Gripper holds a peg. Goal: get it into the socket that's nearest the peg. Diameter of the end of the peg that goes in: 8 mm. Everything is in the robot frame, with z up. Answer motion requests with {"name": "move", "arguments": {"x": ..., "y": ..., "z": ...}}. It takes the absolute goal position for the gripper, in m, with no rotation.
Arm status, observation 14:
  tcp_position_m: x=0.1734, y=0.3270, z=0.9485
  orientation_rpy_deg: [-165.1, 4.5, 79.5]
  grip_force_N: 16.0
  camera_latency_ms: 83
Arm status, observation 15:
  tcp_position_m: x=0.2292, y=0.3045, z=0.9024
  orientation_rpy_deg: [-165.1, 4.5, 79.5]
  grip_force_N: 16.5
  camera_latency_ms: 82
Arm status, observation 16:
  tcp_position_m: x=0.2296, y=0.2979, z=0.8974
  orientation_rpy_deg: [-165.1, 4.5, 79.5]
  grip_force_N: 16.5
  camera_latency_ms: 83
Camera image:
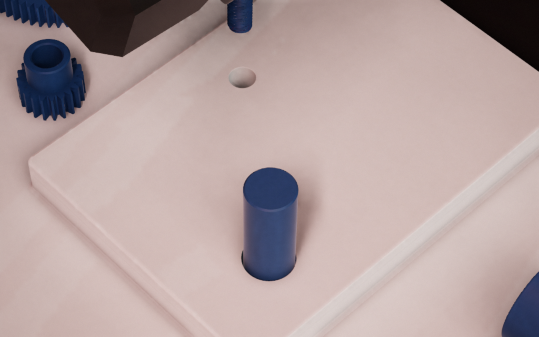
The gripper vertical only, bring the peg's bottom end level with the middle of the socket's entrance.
{"name": "move", "arguments": {"x": 0.2296, "y": 0.2979, "z": 0.8733}}
